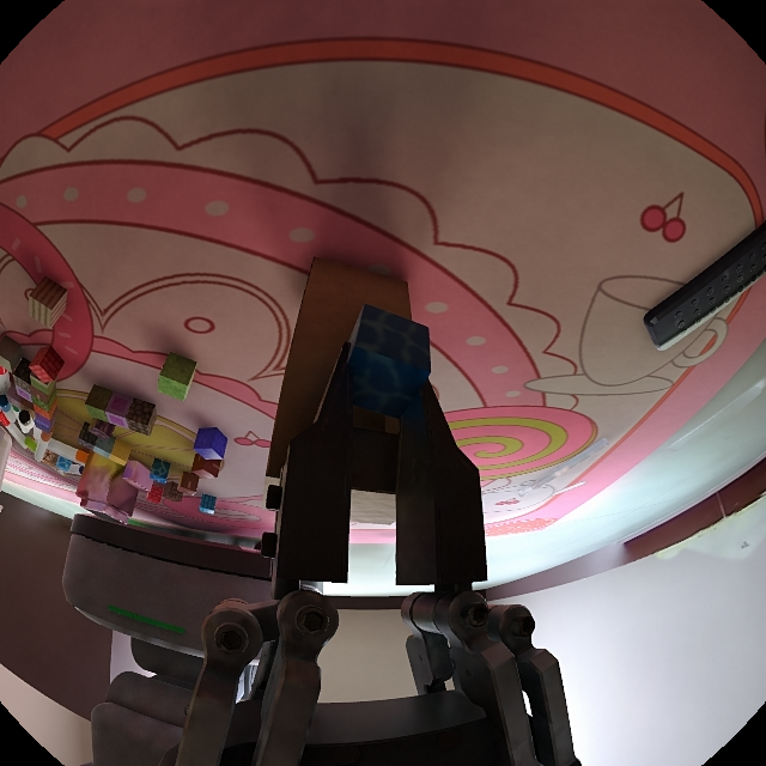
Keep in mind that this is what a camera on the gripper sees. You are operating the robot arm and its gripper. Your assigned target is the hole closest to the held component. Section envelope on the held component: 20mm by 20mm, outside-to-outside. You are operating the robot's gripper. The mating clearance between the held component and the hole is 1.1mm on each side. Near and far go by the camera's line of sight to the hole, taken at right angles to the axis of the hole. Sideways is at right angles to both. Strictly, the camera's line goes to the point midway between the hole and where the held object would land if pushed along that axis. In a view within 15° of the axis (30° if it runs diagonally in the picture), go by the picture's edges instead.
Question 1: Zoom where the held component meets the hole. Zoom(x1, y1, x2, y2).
zoom(260, 310, 440, 490)
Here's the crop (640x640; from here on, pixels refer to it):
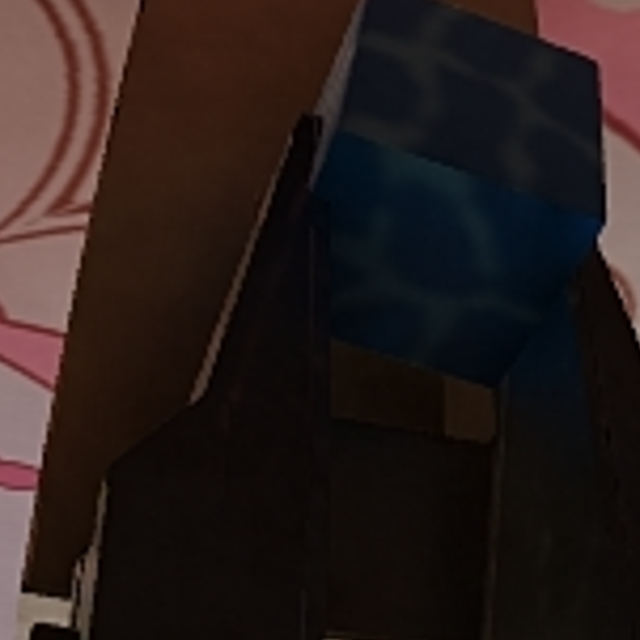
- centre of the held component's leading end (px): (391,268)
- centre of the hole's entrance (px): (371,311)
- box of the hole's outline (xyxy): [235, 188, 495, 444]
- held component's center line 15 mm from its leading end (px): (458,137)
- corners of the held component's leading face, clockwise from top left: (296,153), (506,225), (497,396), (255,319)
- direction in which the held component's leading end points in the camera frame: [-0.36, 0.65, 0.67]
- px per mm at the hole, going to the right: 11.5
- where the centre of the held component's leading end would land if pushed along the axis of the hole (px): (369,309)
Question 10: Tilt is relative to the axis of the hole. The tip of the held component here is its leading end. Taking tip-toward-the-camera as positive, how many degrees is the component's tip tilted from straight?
5 degrees
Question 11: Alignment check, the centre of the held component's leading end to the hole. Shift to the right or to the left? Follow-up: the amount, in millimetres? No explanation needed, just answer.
0.2 mm right
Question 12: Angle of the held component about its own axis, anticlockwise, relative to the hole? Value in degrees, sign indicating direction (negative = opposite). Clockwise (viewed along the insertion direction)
-7
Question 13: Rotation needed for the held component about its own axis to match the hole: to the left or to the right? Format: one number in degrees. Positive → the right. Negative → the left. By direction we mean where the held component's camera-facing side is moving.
7
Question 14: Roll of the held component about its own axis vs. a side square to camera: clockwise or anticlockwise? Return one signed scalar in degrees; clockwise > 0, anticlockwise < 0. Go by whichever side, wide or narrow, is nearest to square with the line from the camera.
-13
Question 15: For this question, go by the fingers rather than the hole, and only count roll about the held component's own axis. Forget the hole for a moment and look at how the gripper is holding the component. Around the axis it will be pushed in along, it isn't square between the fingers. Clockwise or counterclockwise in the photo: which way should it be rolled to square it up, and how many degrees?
counterclockwise, 8 degrees
